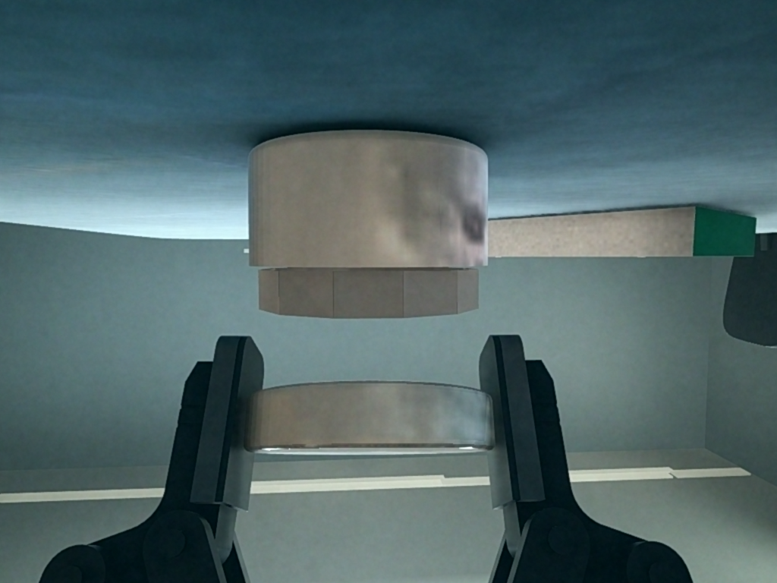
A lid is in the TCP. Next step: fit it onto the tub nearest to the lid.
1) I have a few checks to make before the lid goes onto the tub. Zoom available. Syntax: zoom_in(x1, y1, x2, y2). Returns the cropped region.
zoom_in(180, 173, 590, 583)
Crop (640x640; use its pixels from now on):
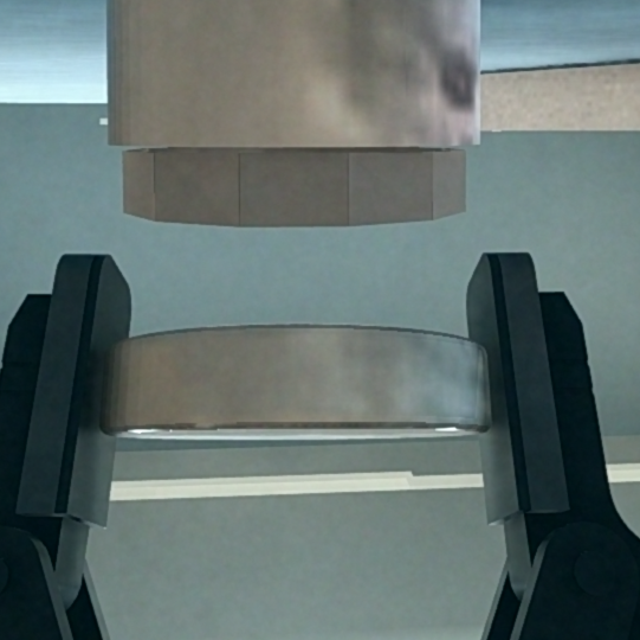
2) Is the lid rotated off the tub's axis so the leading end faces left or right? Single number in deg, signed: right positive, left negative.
0
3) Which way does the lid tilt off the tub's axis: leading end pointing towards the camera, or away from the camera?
Away
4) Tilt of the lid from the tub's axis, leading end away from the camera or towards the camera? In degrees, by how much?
Away, 22°
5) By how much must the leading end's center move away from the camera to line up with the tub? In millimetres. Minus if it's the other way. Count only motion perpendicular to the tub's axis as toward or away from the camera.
0.8
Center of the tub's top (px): [295, 208]
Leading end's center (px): [297, 351]
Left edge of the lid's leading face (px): [109, 351]
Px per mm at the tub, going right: 6.4
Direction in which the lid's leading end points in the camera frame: [-0.01, -0.95, 0.32]
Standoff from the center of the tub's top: 22.5 mm
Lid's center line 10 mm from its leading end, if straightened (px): [297, 413]
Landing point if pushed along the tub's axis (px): [296, 208]
